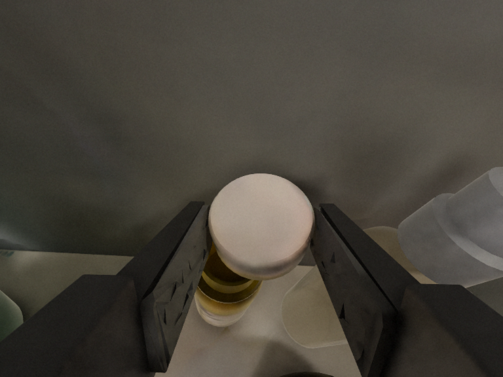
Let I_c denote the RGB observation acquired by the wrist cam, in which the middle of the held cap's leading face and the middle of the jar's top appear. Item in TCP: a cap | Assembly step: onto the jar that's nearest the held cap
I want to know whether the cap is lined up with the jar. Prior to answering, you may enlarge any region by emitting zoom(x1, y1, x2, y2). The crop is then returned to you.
zoom(150, 150, 320, 320)
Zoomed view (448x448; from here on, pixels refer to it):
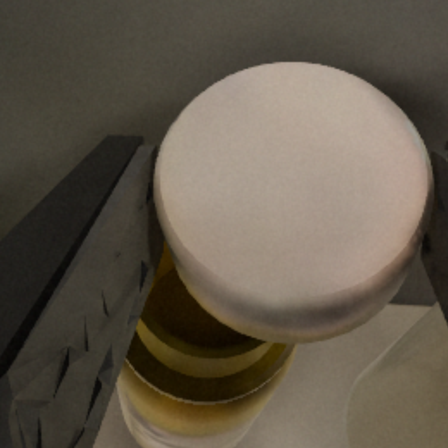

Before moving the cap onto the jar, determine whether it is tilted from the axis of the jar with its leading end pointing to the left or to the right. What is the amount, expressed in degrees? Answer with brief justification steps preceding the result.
Leading end at (291, 217)
10 mm back along its center line: (292, 180)
If it were straight, that would be at (307, 176)
The difference has a component of 13.3 px to the left
At about 8.71 px/mm, that's 13.3 / 8.71 = 1.5 mm
Its upper end leans asin(1.5 / 10) = 9° that way, so its leading end points to the right
=> right, 9°

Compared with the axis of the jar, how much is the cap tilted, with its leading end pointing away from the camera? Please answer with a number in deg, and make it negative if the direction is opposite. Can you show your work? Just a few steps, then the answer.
If it were straight, the cap would be seen about 30° from end-on
It's seen about 25° from end-on
Its upper end leans 30 - 25 = 5° nearer to the camera, so its leading end points further from the camera
=> 5

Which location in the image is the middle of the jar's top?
(215, 269)

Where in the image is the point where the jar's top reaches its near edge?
(186, 355)

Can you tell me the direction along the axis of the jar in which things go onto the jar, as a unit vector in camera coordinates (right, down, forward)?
[-0.15, 0.63, 0.76]

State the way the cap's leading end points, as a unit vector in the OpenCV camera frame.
[0.02, 0.59, 0.81]

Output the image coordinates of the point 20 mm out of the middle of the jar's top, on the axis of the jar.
(228, 205)

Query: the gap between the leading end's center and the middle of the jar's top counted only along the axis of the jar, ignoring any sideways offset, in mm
18.7 mm

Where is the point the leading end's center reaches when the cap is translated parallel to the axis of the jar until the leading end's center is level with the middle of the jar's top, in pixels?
(268, 274)
